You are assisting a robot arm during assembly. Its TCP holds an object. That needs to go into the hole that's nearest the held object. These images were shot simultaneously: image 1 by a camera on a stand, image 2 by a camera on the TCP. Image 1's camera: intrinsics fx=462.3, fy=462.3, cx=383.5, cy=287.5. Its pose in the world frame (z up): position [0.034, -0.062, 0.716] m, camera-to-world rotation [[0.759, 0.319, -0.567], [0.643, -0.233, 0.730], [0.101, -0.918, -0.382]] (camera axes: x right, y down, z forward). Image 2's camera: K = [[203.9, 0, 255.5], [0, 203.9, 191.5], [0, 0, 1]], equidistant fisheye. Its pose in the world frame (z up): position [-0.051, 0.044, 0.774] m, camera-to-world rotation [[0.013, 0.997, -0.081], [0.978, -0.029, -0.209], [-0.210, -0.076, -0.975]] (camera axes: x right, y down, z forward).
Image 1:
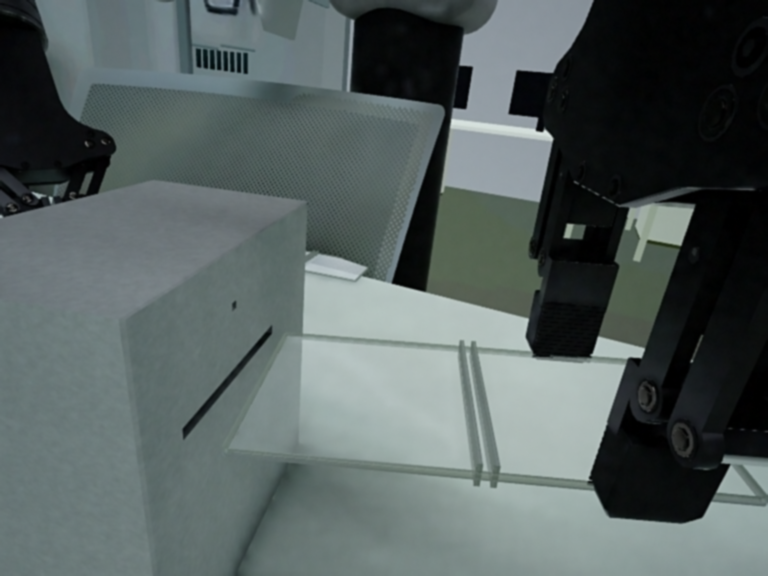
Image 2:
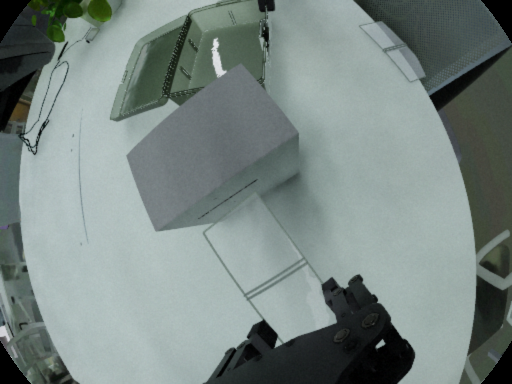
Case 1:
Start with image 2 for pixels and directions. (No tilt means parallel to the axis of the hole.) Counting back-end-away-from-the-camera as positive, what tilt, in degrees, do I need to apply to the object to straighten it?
4 degrees

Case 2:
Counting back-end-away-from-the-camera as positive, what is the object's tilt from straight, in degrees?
-4 degrees

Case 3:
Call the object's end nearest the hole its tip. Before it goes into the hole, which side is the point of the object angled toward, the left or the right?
It's angled toward the left.

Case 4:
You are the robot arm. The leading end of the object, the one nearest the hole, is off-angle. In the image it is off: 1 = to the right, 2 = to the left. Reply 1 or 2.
2

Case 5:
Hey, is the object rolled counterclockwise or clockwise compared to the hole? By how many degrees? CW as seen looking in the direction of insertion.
counterclockwise, 2°

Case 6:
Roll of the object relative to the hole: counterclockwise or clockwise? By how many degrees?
counterclockwise, 2°

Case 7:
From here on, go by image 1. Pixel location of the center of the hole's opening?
(236, 371)

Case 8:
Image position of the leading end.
(258, 382)

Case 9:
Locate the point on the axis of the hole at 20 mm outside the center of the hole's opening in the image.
(309, 385)

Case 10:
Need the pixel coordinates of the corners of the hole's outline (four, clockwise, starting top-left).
(272, 324), (272, 333), (183, 440), (182, 428)

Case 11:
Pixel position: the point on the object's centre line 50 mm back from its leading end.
(457, 399)

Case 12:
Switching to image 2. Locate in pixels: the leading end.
(227, 212)

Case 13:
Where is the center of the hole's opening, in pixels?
(226, 200)

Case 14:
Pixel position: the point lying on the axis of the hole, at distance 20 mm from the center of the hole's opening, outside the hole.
(241, 225)

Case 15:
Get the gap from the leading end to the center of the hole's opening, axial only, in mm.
7.7 mm

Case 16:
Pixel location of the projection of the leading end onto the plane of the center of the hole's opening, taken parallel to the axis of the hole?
(221, 202)

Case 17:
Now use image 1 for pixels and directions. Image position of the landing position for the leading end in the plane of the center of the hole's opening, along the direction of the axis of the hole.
(229, 377)

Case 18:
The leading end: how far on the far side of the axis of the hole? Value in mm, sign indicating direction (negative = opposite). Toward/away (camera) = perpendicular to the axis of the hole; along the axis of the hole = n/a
-3.2
